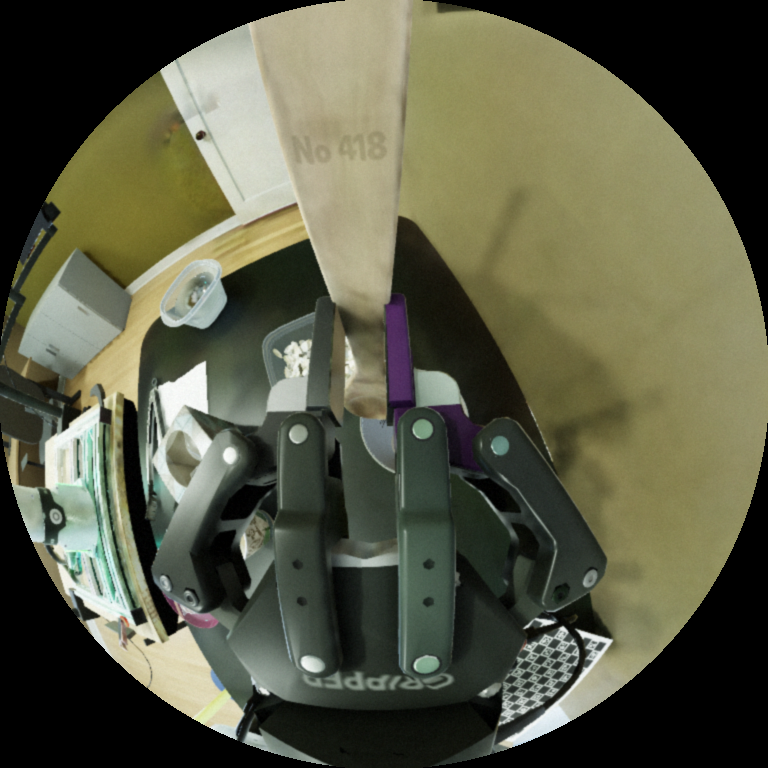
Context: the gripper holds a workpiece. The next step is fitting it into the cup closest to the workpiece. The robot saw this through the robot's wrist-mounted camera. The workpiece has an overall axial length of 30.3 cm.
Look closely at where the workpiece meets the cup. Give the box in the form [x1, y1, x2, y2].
[220, 280, 510, 570]
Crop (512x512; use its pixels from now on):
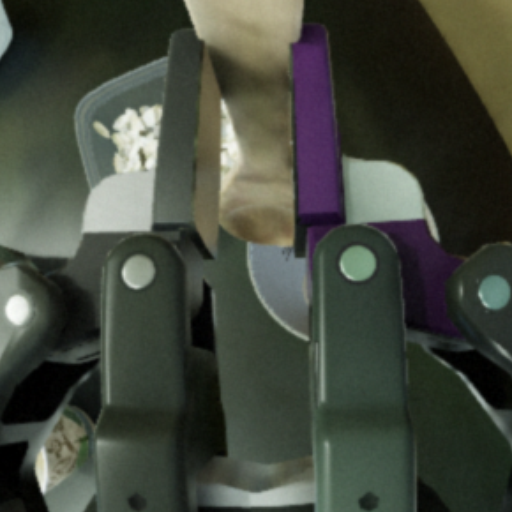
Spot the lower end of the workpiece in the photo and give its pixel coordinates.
(274, 240)
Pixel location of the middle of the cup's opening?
(344, 249)
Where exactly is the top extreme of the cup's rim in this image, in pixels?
(341, 160)
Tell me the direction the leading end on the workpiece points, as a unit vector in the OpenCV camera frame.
[0.00, 0.31, 0.95]
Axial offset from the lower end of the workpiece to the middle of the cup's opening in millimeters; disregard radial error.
Unclear when looking along the axis: probably 0 to 11 mm. A look from the side would help.
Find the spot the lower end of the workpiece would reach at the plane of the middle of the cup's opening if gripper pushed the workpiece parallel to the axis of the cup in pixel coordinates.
(274, 241)
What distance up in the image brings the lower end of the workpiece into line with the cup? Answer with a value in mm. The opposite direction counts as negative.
-4.7
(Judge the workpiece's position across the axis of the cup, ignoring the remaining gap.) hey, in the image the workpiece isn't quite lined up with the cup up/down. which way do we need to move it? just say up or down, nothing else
down
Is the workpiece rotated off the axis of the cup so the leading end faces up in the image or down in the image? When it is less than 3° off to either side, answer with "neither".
neither
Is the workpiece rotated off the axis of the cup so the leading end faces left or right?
left
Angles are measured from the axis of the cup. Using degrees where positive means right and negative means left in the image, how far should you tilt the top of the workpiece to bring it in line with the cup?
-4°
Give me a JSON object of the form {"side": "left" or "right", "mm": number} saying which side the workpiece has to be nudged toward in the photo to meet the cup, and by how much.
{"side": "right", "mm": 35.2}
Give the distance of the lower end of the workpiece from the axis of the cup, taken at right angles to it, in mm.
35.5 mm
